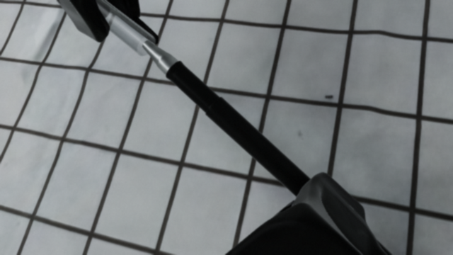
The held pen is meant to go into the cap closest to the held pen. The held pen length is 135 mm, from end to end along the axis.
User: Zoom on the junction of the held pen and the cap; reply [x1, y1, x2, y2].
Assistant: [100, 0, 210, 110]
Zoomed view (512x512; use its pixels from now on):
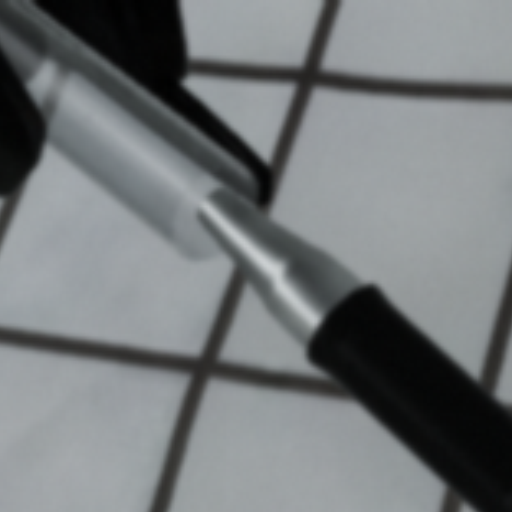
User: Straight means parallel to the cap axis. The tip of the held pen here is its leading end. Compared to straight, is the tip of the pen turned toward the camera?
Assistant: Yes
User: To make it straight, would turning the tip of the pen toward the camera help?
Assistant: No
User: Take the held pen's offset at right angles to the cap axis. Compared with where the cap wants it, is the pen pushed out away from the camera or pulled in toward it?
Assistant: Pulled in
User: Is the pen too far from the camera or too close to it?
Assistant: Too close to the camera, by 6.1 mm.
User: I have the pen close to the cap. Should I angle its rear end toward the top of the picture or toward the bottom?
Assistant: Top
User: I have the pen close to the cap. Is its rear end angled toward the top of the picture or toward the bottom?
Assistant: Bottom
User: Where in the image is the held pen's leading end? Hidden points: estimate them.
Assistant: [209, 201]
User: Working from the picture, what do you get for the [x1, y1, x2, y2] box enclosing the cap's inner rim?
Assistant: [174, 167, 255, 258]
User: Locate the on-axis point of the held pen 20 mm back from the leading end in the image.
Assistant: [381, 359]
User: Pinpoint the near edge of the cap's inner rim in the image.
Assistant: [187, 191]
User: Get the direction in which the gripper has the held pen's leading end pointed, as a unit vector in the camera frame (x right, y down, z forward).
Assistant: [-0.74, -0.67, 0.06]
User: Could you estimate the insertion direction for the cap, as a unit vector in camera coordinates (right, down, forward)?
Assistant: [-0.72, -0.59, 0.37]
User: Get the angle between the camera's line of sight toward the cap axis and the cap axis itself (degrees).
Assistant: 49
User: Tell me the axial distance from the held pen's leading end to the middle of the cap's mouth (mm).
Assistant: 4.0
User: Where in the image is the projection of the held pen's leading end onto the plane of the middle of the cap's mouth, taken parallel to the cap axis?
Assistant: [180, 178]
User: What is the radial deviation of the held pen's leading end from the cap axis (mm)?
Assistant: 6.1
